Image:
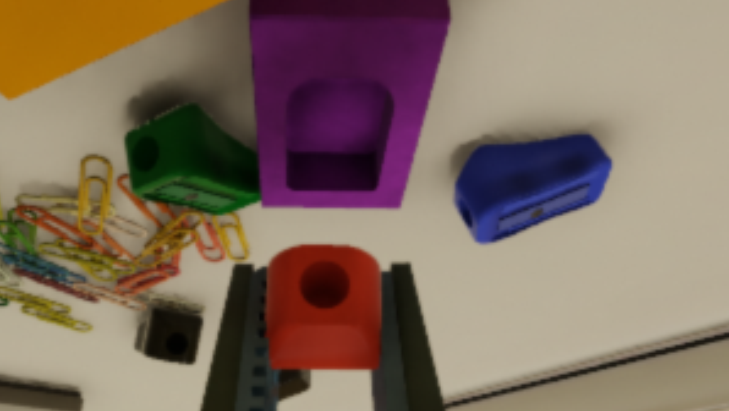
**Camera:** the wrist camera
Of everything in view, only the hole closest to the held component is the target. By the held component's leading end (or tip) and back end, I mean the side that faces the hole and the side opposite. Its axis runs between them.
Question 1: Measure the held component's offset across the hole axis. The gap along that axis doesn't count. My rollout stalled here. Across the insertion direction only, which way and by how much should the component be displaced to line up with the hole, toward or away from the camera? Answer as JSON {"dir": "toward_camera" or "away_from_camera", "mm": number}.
{"dir": "away_from_camera", "mm": 1.9}
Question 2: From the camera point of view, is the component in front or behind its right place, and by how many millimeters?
In front, 1.9 mm
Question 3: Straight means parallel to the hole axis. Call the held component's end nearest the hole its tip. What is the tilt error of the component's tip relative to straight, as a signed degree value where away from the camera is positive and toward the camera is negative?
-7°
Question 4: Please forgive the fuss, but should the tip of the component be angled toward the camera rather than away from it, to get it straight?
No
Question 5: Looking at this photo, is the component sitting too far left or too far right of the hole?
It's sitting too far left.
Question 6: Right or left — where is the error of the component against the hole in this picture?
Left
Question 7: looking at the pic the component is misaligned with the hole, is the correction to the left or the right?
to the right
